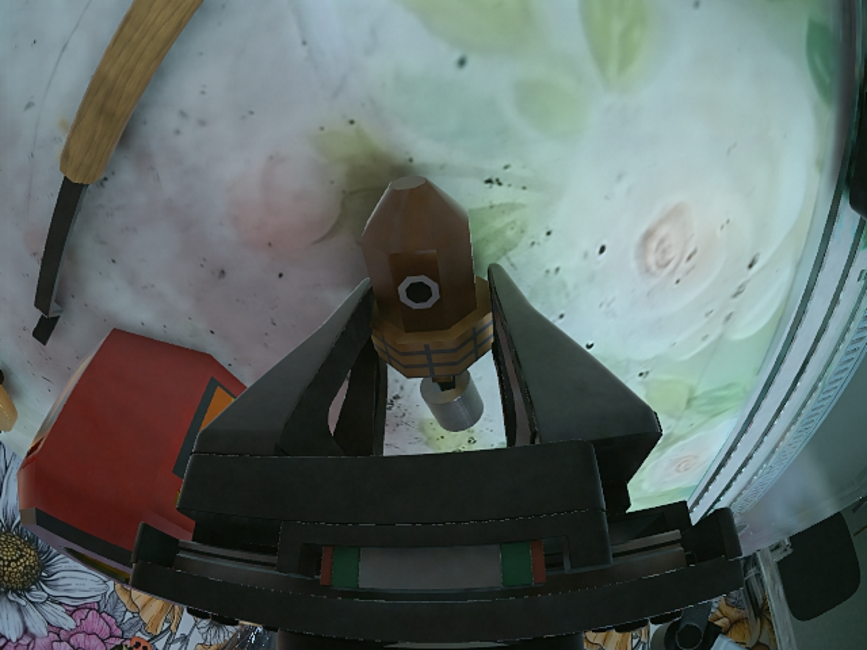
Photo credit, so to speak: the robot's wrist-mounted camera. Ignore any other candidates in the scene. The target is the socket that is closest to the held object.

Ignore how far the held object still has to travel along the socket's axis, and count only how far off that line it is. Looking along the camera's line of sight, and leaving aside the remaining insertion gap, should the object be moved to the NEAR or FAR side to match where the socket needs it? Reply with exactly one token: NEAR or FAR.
NEAR
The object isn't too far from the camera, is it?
Yes, it is.
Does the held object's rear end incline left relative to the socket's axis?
No
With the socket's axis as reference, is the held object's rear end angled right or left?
Right
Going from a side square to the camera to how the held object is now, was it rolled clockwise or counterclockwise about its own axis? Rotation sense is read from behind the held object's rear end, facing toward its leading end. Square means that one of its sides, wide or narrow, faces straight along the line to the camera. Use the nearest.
Clockwise
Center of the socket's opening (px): (444, 382)
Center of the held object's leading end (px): (442, 375)
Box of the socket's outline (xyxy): [433, 371, 455, 393]
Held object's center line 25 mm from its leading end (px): (432, 320)
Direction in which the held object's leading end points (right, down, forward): [0.14, 0.75, 0.64]
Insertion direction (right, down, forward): [0.34, 0.71, 0.62]
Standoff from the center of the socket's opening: 1.5 mm
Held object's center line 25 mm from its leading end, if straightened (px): (415, 324)
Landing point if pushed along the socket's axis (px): (444, 377)
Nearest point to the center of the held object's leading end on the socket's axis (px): (442, 379)
